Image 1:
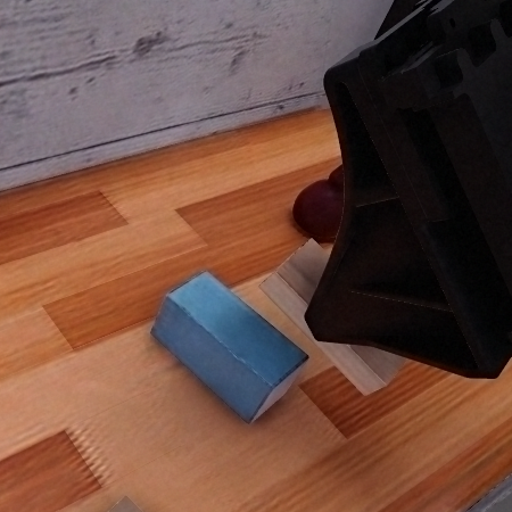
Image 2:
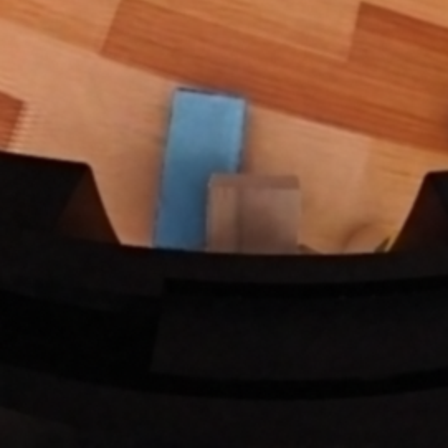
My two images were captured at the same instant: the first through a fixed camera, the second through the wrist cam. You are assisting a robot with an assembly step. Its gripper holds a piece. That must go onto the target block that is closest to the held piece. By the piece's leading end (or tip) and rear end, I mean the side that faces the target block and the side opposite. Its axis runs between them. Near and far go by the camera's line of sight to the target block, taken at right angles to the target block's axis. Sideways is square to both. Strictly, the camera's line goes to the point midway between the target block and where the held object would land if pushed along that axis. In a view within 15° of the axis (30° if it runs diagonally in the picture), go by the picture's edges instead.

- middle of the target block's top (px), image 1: [237, 324]
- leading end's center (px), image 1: [327, 321]
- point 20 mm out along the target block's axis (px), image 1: [253, 293]
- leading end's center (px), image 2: [252, 257]
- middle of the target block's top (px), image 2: [200, 172]
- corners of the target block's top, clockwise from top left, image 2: [173, 85], [249, 95], [229, 258], [150, 247]
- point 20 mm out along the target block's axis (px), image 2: [201, 173]
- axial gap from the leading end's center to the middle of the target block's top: 15.0 mm
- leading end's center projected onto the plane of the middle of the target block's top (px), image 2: [247, 249]
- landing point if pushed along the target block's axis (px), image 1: [312, 343]
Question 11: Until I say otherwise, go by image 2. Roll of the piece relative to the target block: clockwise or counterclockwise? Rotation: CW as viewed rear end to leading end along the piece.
counterclockwise
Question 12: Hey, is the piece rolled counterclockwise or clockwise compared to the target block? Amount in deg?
counterclockwise, 6°
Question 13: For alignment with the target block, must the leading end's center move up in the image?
yes
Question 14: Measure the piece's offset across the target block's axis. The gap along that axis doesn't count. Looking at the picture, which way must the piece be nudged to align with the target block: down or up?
Up
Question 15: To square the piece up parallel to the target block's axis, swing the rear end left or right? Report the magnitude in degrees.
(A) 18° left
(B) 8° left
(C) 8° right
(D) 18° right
C
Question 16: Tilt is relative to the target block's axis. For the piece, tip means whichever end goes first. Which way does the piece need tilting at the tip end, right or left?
Left
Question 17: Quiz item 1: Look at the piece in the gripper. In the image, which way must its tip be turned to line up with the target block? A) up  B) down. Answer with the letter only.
B
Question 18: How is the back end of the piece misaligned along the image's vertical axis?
Tilted down
